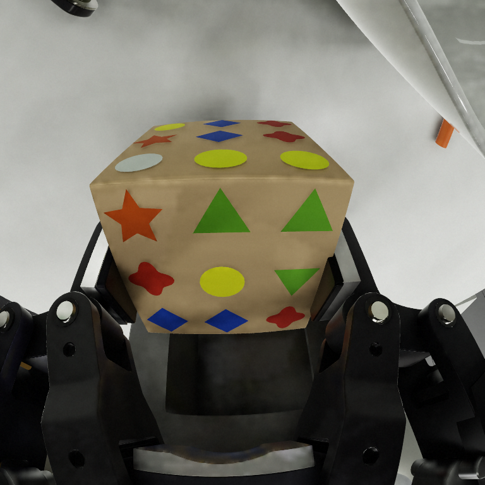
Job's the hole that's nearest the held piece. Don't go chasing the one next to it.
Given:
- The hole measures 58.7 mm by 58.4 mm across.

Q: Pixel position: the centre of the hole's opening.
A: [233, 342]

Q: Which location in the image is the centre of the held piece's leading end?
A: [227, 276]

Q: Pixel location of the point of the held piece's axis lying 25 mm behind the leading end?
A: [223, 224]

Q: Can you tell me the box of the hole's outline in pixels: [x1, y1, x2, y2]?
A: [164, 269, 318, 413]

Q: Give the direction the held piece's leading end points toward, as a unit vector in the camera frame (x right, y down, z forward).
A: [0.01, 0.78, 0.63]

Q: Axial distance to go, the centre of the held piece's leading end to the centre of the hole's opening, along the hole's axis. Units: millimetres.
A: 13.8 mm

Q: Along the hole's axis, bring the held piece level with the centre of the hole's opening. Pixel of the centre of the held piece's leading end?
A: [236, 292]

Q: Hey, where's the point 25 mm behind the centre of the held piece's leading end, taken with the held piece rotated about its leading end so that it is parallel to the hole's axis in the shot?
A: [204, 235]

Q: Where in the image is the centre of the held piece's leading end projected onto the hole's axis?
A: [222, 331]

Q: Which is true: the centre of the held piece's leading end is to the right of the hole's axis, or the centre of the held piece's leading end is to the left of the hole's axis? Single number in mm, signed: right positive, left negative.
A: 1.2

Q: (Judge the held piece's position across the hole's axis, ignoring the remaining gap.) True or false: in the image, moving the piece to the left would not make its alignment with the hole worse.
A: True

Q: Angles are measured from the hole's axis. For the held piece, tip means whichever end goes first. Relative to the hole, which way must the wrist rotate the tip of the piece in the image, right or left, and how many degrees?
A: Right, 14 degrees

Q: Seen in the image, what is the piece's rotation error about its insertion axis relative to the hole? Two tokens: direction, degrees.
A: anticlockwise 2

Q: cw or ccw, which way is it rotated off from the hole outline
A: ccw

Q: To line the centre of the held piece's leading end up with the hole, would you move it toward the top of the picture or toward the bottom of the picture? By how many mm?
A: down, 23.0 mm

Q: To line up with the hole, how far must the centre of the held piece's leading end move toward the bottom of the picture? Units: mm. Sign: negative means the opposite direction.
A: 23.0

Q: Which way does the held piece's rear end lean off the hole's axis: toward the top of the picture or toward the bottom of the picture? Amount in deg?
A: up, 10 deg

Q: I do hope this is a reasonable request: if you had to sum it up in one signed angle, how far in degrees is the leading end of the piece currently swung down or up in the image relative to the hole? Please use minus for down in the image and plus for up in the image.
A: -10°
